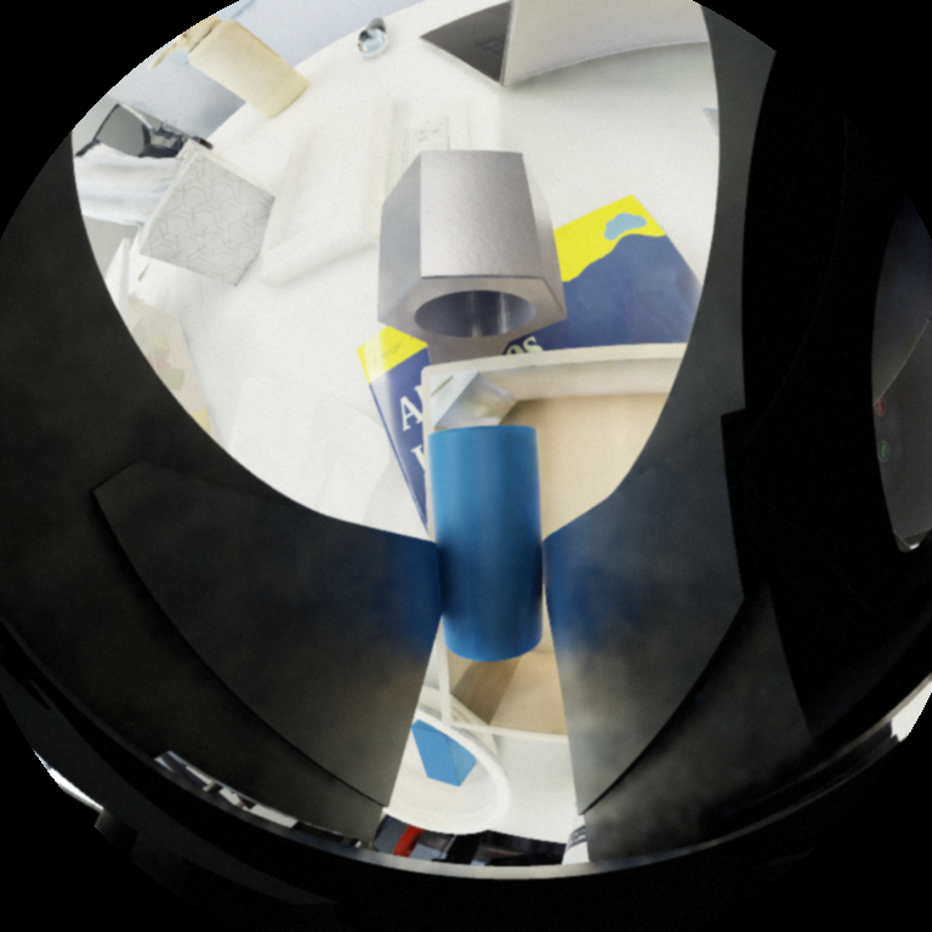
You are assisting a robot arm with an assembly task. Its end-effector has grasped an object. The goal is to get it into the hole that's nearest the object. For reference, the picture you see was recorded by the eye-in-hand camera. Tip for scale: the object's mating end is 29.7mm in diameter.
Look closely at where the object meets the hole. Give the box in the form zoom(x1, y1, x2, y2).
zoom(220, 220, 690, 690)
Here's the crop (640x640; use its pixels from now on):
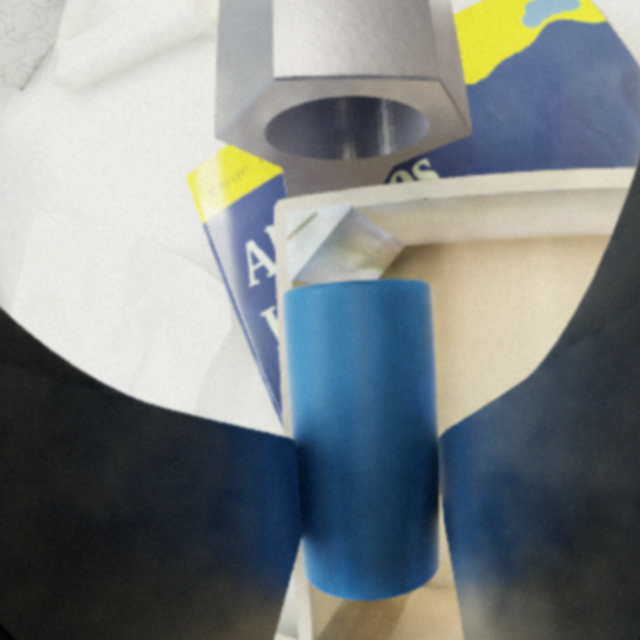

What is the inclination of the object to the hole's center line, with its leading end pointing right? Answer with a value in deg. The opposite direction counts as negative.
-1

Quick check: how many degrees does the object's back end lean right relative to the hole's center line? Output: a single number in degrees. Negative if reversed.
+1

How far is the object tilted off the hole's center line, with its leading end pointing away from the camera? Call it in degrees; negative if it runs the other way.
0

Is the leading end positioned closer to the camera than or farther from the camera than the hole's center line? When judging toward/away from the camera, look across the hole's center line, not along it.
Farther

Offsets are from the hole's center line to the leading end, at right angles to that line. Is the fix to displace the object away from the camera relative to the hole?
No
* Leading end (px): (356, 286)
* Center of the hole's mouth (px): (346, 132)
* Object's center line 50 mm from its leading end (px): (370, 527)
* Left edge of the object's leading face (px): (282, 291)
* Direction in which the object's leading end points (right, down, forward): [-0.06, -1.00, -0.02]
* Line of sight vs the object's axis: 85°
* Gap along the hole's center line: 31.7 mm
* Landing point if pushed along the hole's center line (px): (347, 136)
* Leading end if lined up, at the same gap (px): (355, 285)
